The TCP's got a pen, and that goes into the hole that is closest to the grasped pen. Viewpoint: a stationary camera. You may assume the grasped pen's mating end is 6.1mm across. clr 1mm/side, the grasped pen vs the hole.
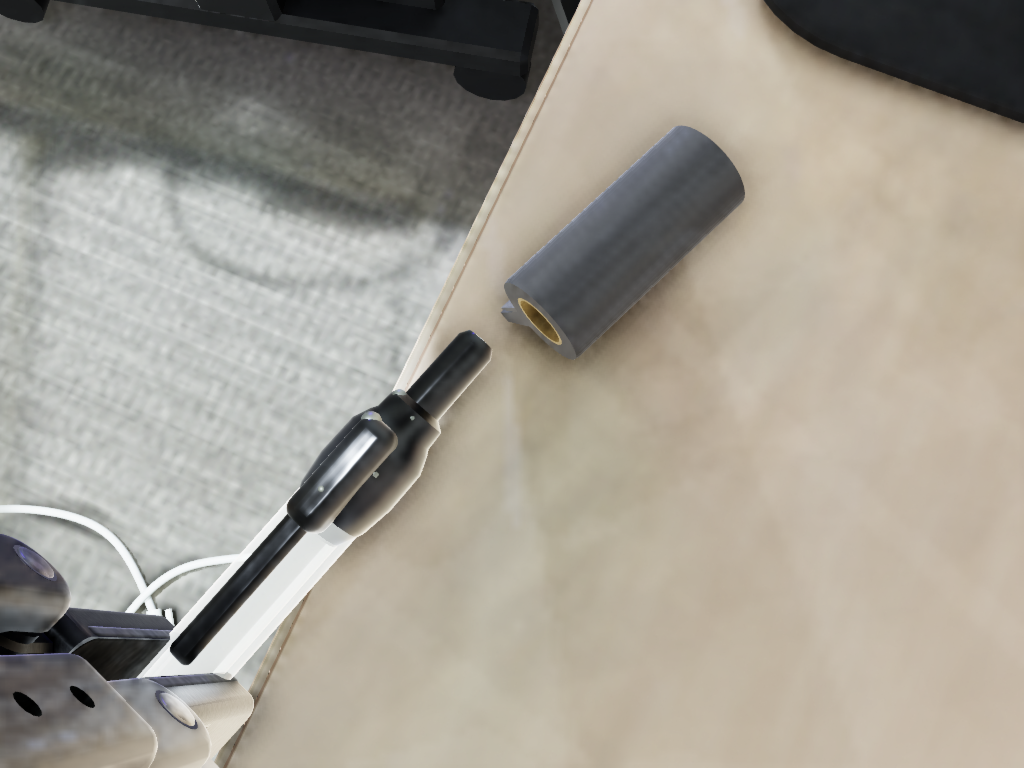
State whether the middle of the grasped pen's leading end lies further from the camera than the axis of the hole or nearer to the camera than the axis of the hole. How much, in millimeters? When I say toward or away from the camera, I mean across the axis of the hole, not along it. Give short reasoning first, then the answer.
Leading end at (481, 338), hole at (539, 321)
Gap along the axis ≈ 8.4 mm
Pushed straight in, it lands at (524, 299)
Its miss has a component of 3.2 px nearer to the camera
Scale that way ≈ 1.49 px/mm
Offset = 3.2 / 1.49 = 2.1 mm
=> 2.1 mm nearer

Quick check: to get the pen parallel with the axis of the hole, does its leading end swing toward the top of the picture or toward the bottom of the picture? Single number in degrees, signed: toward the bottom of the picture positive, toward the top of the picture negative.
6

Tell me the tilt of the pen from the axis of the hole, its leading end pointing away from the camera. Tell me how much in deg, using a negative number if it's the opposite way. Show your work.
If it were straight, the pen would be seen about 81° from end-on
It's seen about 86° from end-on
Its back end leans 86 - 81 = 5° further from the camera, so its leading end points nearer to the camera
=> -5
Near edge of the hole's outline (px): (544, 317)
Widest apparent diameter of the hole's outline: 56 px
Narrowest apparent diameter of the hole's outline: 12 px
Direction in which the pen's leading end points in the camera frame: [0.66, -0.75, 0.05]
